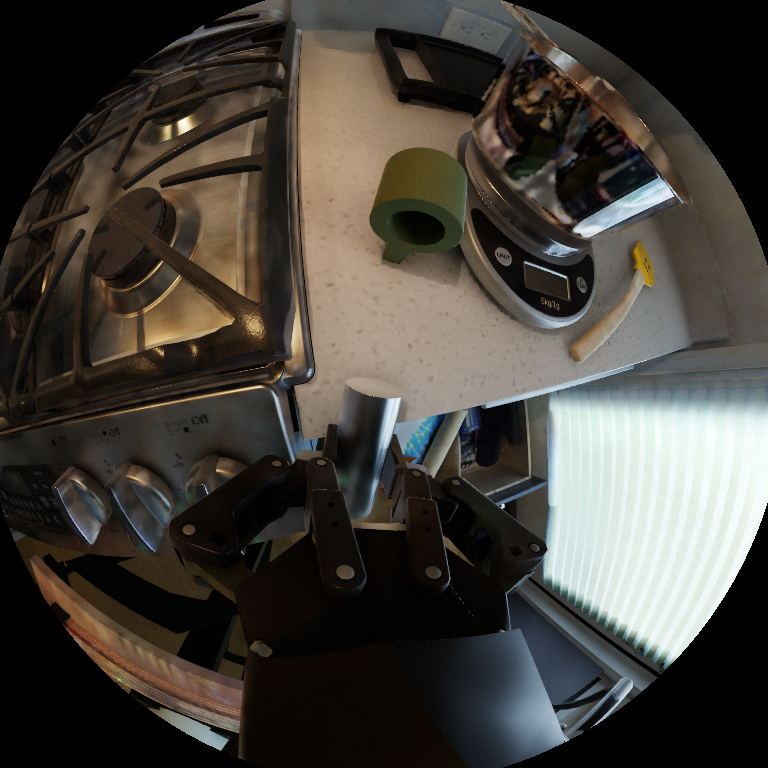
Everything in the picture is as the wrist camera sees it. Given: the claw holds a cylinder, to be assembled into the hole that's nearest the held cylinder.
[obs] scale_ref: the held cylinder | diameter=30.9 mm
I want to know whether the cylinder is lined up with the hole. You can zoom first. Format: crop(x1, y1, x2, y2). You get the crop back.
crop(200, 160, 670, 630)
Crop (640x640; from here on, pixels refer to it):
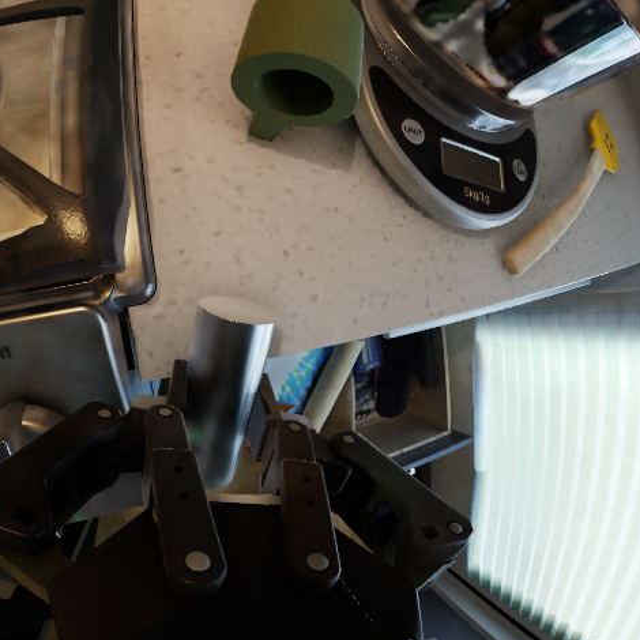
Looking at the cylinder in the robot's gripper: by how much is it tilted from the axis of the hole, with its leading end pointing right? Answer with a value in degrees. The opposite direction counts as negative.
2
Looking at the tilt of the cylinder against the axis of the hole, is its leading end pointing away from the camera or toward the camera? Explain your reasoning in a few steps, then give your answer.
If it were straight, the cylinder would be seen about 88° from end-on
It's seen about 106° from end-on
Its tail end leans 106 - 88 = 18° away from the camera, so its leading end points toward the camera
=> toward
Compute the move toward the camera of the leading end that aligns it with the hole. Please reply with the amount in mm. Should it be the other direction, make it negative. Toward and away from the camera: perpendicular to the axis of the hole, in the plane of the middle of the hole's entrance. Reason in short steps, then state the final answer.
Leading end at (238, 309), hole at (293, 94)
Gap along the axis ≈ 88.3 mm
Pushed straight in, it lands at (277, 110)
Its miss has a component of 18.8 px away from the camera
Scale that way ≈ 1.29 px/mm
Offset = 18.8 / 1.29 = 14.6 mm
=> 14.6
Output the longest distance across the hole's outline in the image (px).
81 px
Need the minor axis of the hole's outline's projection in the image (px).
45 px
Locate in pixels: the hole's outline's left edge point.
(254, 87)
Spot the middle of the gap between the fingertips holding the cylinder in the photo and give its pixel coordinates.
(217, 385)
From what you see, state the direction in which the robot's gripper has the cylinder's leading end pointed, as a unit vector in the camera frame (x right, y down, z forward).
[0.22, -0.94, -0.26]
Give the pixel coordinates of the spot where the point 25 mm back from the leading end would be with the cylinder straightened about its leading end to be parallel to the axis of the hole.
(225, 372)
